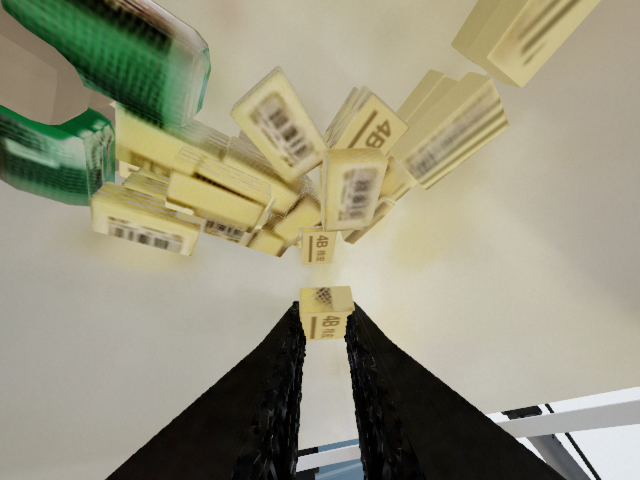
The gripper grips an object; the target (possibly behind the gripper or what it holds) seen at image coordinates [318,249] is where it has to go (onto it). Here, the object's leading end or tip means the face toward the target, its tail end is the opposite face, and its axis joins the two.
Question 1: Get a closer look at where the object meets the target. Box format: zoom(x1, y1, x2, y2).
zoom(230, 170, 410, 350)
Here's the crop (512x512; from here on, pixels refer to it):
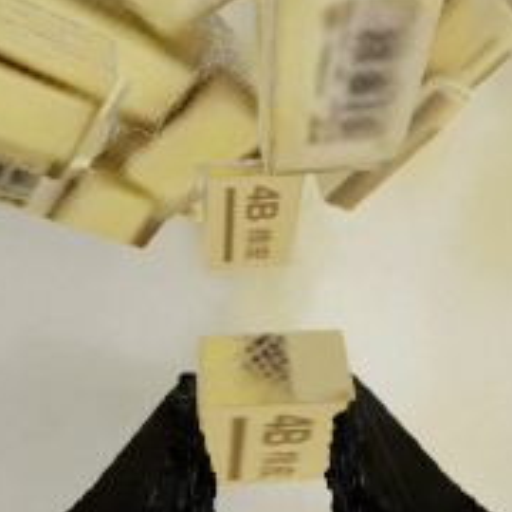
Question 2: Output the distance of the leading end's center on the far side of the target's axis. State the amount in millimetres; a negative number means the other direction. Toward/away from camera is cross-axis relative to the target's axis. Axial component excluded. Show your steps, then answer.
Leading end at (263, 380), target at (251, 226)
Gap along the axis ≈ 29.6 mm
Pushed straight on, it lands at (241, 240)
Its miss has a component of 13.1 px away from the camera
Scale that way ≈ 3.31 px/mm
Offset = 13.1 / 3.31 = 4.0 mm
So: 4.0
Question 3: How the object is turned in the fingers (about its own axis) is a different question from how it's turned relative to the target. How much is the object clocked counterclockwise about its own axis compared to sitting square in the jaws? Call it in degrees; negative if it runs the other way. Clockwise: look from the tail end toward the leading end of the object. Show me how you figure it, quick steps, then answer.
Across its leading end, its midline runs from (197, 384) to (327, 377)
Square in the fingers, that would run from (198, 386) to (327, 374)
So it's rolled about 5° clockwise
So: -5
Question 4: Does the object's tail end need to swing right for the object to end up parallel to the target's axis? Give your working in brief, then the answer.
Leading end at (263, 380)
10 mm back along its center line: (269, 442)
If it were straight, that would be at (272, 441)
The difference has a component of 3.6 px left
At about 6.62 px/mm, that's 3.6 / 6.62 = 0.5 mm
Its tail end leans asin(0.5 / 10) = 3° that way, so its leading end points right
So: Yes
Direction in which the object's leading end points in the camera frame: [-0.08, -0.73, 0.68]
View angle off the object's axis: 64°
